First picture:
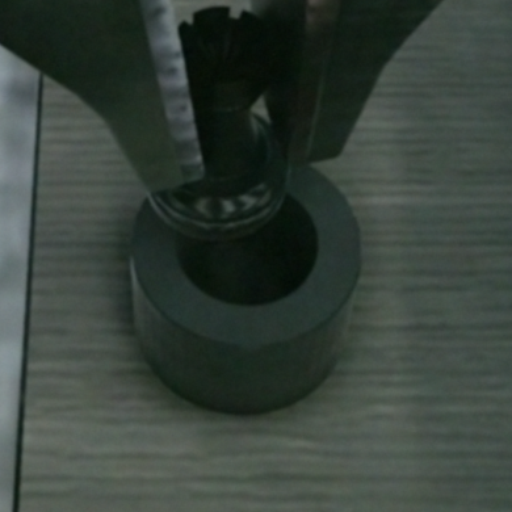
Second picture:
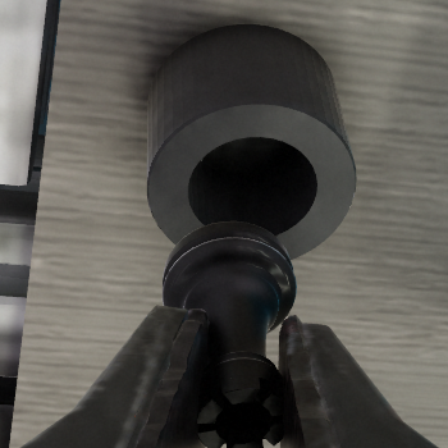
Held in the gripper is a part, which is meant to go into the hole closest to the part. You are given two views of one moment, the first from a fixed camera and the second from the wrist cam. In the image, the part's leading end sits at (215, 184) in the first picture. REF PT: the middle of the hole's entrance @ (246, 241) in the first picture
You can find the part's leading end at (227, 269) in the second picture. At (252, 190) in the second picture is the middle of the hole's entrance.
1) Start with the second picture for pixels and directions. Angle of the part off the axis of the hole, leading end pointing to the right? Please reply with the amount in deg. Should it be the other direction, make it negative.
-1
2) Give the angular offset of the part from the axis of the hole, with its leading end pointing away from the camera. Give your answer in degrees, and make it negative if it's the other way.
2
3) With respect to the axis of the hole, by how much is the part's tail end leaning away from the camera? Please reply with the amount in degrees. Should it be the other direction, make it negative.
-2
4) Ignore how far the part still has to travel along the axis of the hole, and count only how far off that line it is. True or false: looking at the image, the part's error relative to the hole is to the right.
False
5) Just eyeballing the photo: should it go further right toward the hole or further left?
It should go further right.
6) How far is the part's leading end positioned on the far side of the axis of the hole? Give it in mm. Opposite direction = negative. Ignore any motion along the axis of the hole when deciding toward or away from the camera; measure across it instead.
0.0
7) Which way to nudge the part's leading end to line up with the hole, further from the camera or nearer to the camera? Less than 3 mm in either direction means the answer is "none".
none
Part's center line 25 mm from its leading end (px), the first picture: (222, 56)
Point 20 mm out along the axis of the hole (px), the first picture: (252, 160)
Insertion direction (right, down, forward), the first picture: [0.03, 0.53, 0.85]
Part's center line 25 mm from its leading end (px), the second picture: (242, 409)
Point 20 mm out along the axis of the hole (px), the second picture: (263, 283)
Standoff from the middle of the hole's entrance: 16.6 mm
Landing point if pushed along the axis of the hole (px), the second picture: (221, 193)
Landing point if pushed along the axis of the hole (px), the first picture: (213, 249)
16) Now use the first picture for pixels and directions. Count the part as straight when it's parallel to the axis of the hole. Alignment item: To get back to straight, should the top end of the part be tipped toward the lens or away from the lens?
The top end should be tipped 2° toward the lens.
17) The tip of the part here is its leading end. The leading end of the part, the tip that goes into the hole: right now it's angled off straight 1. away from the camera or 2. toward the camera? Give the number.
2
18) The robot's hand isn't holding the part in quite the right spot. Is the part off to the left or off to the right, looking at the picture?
It's off to the left.
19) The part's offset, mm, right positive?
-4.4 mm
